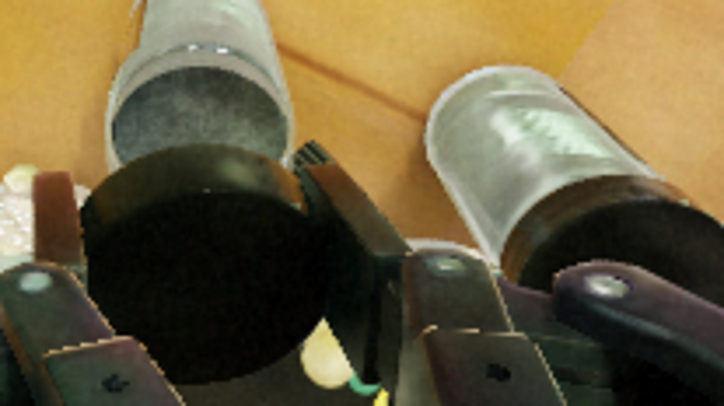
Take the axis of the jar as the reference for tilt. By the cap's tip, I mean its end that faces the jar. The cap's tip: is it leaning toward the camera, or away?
toward
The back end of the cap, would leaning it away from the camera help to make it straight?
No
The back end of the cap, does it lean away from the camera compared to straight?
Yes
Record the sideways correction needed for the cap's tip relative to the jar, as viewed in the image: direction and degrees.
Right, 9°
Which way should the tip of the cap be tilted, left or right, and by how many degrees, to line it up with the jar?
Right, 9 degrees
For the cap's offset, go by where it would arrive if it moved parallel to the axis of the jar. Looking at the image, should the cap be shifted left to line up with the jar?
No
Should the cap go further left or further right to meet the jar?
right
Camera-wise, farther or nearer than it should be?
Farther
